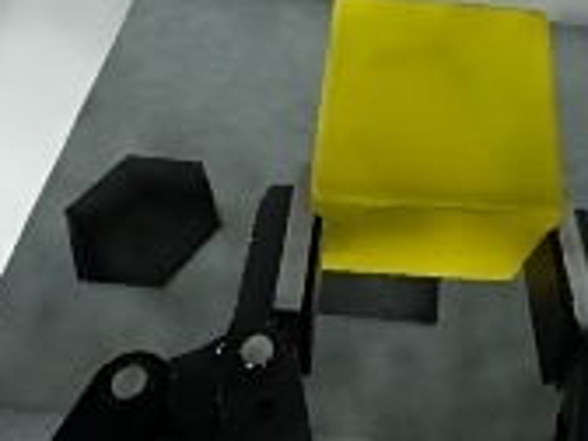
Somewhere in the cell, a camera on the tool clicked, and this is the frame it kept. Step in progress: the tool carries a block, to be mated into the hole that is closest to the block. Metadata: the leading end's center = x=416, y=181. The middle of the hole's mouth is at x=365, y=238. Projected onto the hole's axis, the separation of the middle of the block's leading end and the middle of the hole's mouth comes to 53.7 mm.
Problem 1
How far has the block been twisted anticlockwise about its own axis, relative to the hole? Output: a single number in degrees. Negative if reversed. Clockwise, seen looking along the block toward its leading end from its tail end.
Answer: 2
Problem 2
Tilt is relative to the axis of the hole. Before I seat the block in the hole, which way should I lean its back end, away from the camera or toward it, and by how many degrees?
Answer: Away from the camera, by 7 degrees.
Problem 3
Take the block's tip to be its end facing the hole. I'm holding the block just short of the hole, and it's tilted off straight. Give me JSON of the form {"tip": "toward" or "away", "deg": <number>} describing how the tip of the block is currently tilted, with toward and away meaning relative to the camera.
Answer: {"tip": "away", "deg": 7}
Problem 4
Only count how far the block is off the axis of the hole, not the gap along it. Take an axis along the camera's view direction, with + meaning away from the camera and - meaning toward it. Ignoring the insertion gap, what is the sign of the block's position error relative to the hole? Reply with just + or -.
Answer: -
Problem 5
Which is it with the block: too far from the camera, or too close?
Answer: Too close to the camera, 6.3 mm.
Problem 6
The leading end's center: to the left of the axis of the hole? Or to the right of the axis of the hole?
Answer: right
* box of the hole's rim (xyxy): [272, 163, 443, 325]
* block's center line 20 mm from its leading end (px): x=424, y=150
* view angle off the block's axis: 22°
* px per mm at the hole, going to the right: 3.0
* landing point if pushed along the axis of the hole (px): x=399, y=262
